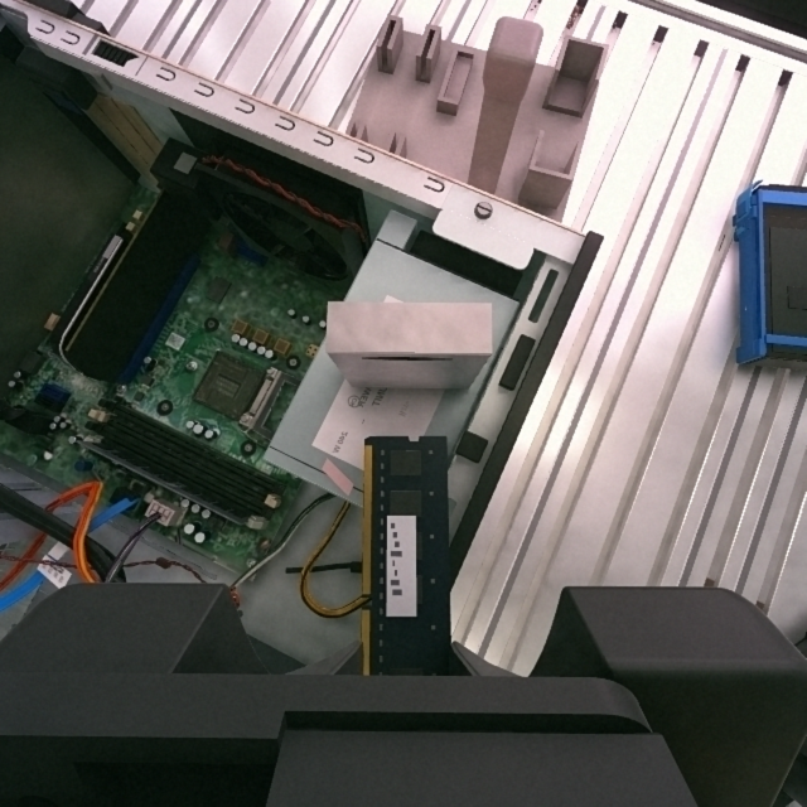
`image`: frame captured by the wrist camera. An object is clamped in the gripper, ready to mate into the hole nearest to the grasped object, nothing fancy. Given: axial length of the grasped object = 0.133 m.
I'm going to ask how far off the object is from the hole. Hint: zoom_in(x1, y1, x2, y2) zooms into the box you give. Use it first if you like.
zoom_in(170, 280, 650, 760)
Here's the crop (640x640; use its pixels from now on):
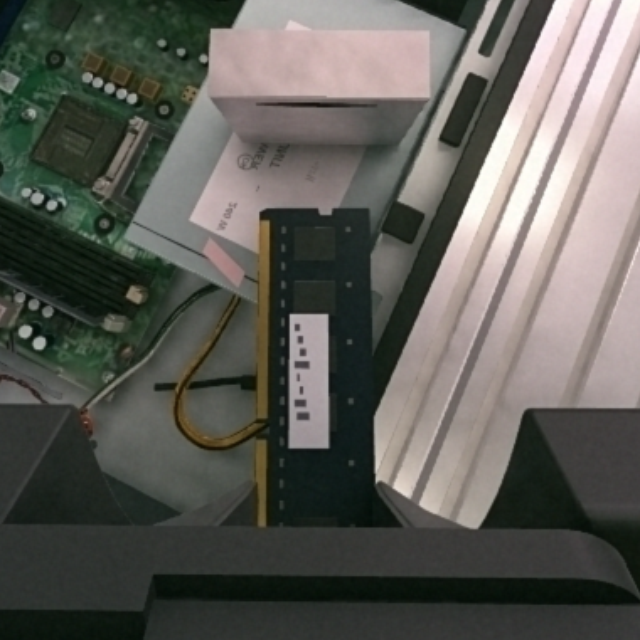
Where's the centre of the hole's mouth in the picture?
(316,104)
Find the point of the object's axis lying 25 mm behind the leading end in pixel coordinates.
(314,301)
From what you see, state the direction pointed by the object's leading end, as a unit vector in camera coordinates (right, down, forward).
[0.00, -0.98, 0.20]
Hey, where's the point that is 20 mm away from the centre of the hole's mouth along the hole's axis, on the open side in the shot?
(314,182)
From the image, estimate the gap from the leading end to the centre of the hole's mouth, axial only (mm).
25
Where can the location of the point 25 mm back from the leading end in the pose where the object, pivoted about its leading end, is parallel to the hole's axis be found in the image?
(312,301)
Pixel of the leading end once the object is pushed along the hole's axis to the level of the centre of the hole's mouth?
(316,118)
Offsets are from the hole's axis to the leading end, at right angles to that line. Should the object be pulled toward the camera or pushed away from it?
pulled
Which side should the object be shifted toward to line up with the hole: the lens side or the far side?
the lens side
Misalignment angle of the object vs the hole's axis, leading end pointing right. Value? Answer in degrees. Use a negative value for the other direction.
-1
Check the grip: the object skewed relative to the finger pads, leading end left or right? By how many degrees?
0°
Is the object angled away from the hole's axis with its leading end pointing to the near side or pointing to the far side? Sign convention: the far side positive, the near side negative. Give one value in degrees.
3
